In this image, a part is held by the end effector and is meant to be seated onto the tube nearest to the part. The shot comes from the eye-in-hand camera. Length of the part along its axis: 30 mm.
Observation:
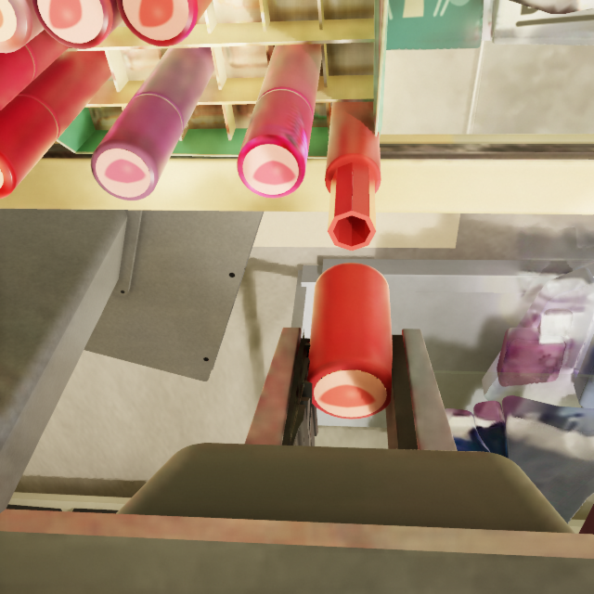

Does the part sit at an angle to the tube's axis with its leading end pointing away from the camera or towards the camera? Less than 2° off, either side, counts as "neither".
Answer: neither
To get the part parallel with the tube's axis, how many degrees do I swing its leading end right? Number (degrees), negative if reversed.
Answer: 0
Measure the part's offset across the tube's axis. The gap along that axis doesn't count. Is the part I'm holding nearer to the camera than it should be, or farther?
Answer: It's nearer than it should be.
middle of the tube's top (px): (351, 231)
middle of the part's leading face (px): (351, 290)
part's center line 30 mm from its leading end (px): (350, 393)
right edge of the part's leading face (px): (389, 291)
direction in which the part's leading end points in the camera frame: [0.08, -0.66, 0.75]
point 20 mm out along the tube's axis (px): (350, 278)
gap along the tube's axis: 28.9 mm
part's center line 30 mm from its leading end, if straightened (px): (349, 392)
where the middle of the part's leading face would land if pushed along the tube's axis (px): (352, 220)
